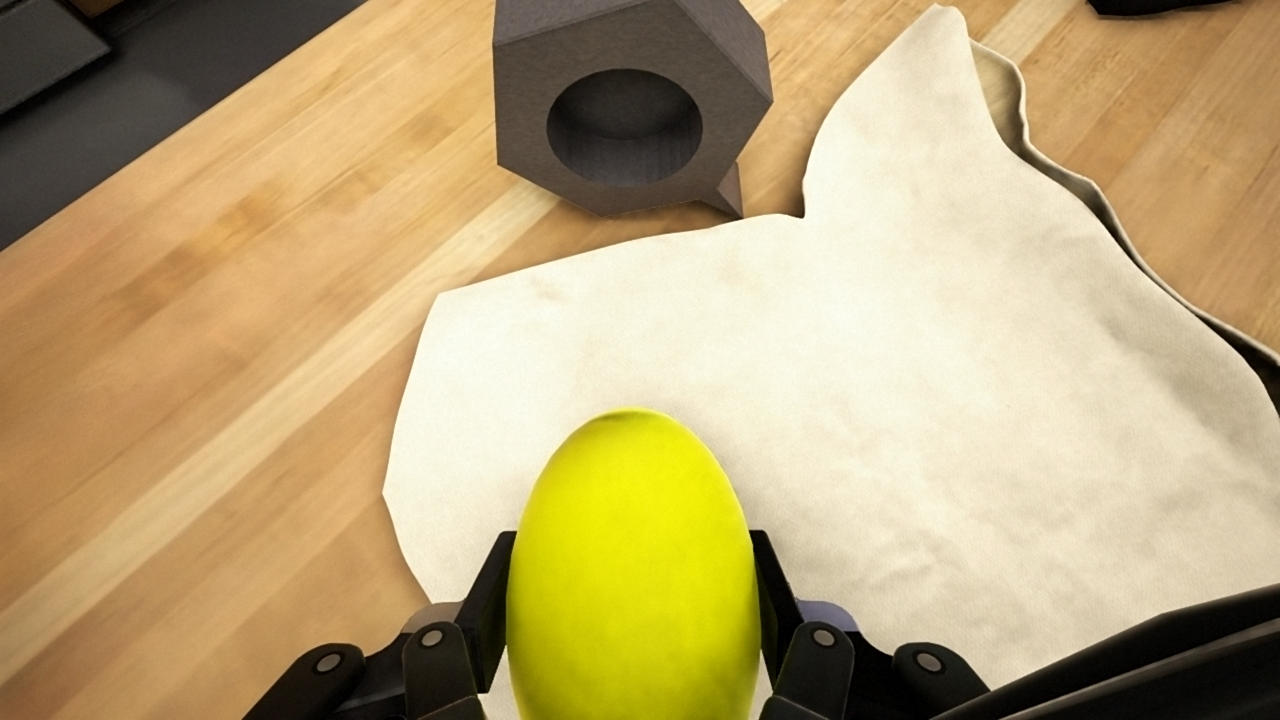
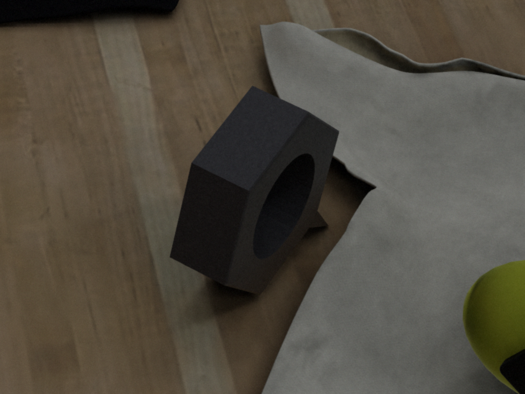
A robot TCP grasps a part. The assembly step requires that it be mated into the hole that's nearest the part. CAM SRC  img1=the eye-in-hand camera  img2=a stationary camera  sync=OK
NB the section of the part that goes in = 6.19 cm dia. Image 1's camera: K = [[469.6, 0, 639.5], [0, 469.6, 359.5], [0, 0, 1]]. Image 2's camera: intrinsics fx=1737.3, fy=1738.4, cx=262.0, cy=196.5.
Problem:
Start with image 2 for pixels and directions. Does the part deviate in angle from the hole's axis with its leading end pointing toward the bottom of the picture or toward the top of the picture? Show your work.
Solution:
Leading end at (467, 296)
30 mm back along its center line: (520, 318)
If it were straight, that would be at (519, 321)
The difference has a component of 3.6 px toward the top of the picture
At about 1.95 px/mm, that's 3.6 / 1.95 = 1.8 mm
Its back end leans asin(1.8 / 30) = 3° that way, so its leading end points toward the bottom of the picture
Final answer: down
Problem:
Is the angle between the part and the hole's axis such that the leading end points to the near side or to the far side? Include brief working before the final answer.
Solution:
If it were straight, the part would be seen about 77° from end-on
It's seen about 74° from end-on
Its back end leans 77 - 74 = 3° to the near side, so its leading end points to the far side
Final answer: far side
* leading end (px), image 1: (630, 409)
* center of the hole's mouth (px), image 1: (625, 136)
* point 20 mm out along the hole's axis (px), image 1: (625, 178)
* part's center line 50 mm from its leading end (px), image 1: (633, 573)
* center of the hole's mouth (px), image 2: (284, 206)
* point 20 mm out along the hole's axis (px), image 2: (315, 222)
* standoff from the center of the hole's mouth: 112.2 mm
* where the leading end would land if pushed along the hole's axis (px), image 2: (284, 206)
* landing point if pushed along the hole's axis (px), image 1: (625, 137)
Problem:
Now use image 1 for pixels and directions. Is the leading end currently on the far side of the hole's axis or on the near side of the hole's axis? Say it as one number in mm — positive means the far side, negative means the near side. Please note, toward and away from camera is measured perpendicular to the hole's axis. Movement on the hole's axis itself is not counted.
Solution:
+0.1
